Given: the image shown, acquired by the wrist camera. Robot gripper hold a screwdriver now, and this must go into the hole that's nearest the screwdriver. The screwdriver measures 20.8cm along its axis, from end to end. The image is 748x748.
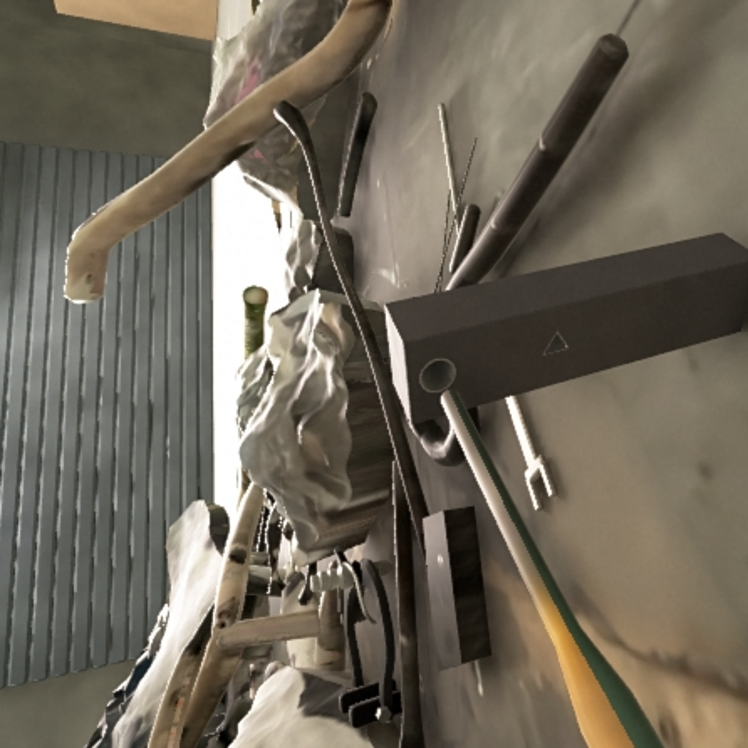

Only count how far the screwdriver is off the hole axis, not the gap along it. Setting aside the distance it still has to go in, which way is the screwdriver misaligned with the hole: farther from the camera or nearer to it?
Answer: Nearer
